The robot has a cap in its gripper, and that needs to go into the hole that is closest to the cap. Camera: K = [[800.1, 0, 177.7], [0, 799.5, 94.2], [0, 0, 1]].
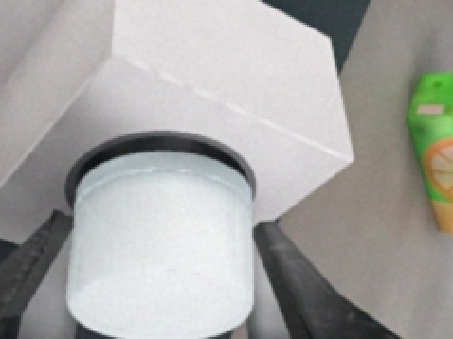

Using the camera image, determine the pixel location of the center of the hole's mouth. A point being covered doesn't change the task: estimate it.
(160, 192)
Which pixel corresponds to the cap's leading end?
(163, 200)
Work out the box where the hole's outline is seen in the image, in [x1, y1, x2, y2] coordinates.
[72, 136, 248, 240]
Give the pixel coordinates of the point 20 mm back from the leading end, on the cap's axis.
(160, 305)
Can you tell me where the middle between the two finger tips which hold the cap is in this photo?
(160, 213)
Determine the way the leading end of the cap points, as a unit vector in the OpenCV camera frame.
[0.01, -0.79, 0.61]
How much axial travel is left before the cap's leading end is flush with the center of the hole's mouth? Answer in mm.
3.1 mm
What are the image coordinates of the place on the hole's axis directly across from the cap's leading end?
(160, 206)
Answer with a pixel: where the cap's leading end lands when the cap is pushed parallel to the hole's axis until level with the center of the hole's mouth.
(163, 186)
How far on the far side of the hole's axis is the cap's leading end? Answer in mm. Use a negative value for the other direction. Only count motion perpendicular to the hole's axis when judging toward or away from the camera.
-1.8
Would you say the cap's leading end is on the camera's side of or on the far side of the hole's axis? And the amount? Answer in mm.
Camera's side, 1.8 mm
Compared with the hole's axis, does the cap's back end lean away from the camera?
Yes
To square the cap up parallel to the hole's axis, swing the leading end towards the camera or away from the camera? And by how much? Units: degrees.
Away, 5°
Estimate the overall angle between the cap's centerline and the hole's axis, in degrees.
5°
